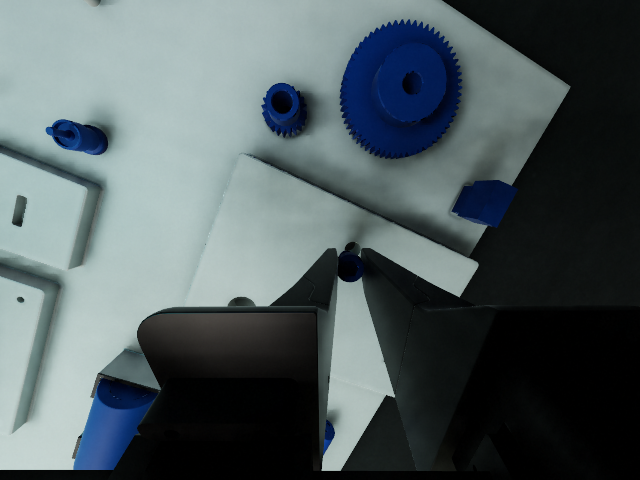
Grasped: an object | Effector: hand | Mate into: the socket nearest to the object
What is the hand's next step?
Swing the object's rear end 7° right and 7° toward the bottom of the picture, pivoting on its leading end. Move the object 4 mm right and 4 mm toward the top of the picture. Then slide it straight in.
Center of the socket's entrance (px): x=352, y=249
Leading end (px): x=346, y=257
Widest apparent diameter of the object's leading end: 15 px
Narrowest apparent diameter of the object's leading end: 14 px
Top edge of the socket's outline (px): x=353, y=241
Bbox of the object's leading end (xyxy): [338, 250, 353, 264]
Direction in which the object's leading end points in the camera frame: [0.05, -0.10, 0.99]
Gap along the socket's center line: 1 mm
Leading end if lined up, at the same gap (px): x=353, y=250
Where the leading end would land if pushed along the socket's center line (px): x=345, y=257
